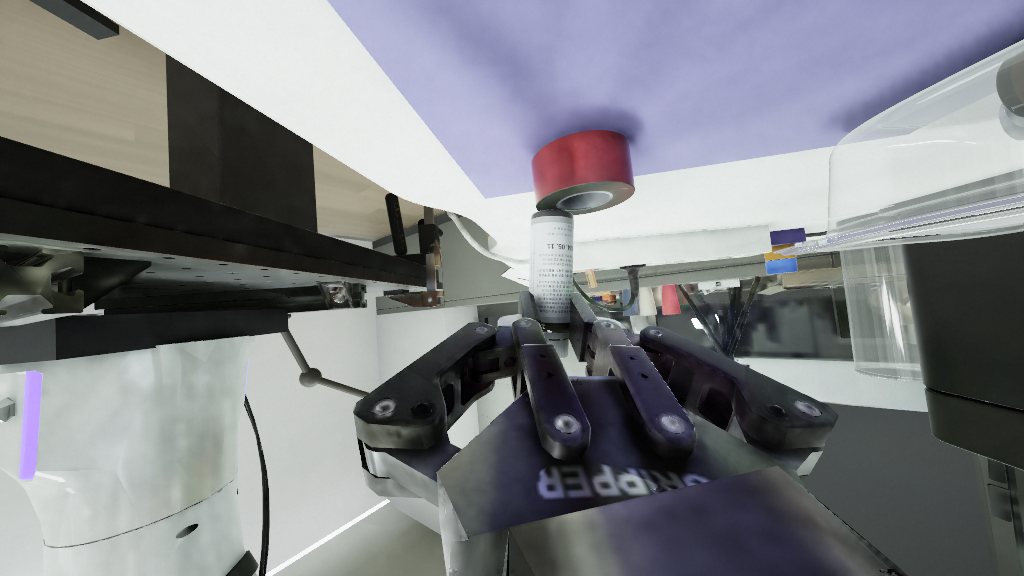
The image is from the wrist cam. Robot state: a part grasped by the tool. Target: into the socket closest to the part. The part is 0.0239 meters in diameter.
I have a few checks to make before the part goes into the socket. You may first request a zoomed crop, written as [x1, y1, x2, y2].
[470, 150, 720, 400]
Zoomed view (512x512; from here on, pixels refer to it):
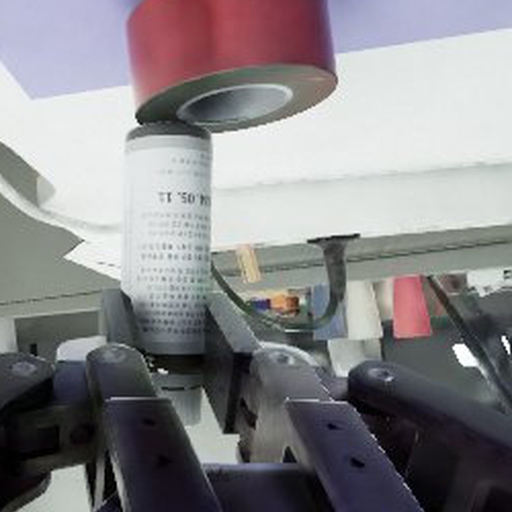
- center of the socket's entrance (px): [233, 106]
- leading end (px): [168, 132]
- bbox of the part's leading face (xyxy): [125, 120, 212, 143]
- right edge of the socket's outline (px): [286, 97]
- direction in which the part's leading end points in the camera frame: [0.03, -1.00, 0.02]
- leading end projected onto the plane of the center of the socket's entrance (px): [167, 118]
